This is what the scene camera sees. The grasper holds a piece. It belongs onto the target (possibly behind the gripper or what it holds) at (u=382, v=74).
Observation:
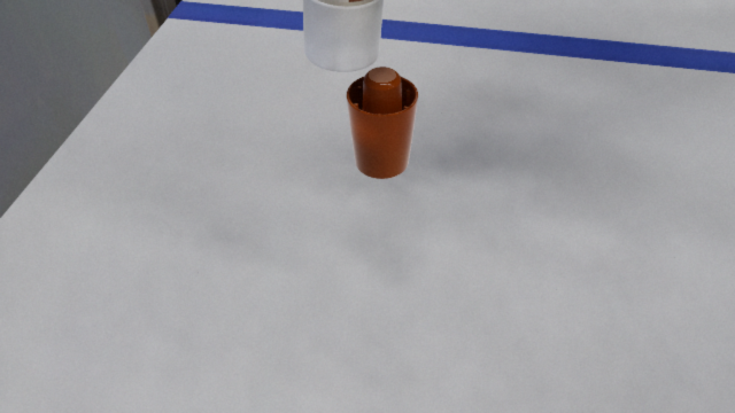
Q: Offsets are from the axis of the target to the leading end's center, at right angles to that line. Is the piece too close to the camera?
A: No.
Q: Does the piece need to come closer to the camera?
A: Yes.
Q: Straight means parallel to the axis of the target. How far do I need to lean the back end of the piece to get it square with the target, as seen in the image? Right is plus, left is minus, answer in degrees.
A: -4°
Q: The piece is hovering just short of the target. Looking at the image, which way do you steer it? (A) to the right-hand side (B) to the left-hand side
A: A
